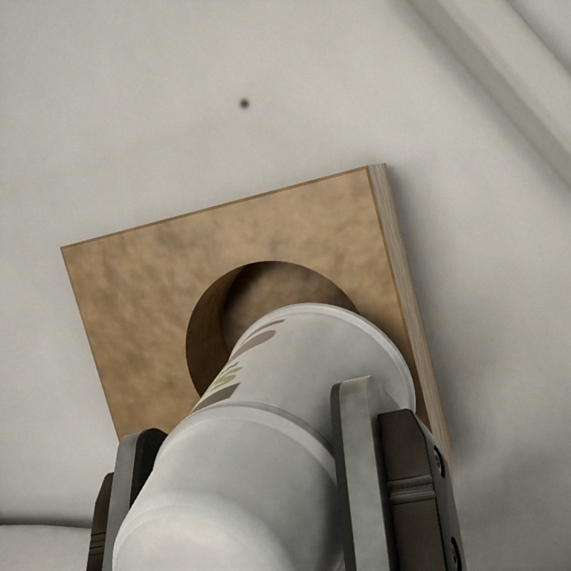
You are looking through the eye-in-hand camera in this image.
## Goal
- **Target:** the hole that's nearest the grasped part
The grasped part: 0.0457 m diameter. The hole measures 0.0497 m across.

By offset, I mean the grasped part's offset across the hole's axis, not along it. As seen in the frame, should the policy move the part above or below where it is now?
Above
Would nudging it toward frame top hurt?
No
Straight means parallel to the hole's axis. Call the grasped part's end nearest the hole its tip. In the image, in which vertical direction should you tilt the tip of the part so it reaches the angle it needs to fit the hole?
Down
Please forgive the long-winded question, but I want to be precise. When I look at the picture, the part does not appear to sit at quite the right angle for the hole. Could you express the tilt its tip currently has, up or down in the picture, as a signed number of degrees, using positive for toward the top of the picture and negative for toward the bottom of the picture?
+4°
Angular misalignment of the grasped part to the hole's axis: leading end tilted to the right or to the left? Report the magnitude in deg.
3° right
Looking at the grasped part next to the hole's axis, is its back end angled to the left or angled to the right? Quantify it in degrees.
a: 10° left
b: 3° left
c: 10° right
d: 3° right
b
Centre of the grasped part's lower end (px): [318, 394]
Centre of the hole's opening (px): [275, 355]
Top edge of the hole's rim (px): [275, 260]
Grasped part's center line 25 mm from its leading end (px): [288, 444]
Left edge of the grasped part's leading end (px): [228, 385]
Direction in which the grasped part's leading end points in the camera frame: [0.29, -0.25, 0.92]
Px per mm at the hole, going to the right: 3.8
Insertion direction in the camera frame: [0.24, -0.19, 0.95]
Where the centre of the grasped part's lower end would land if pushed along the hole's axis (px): [327, 377]
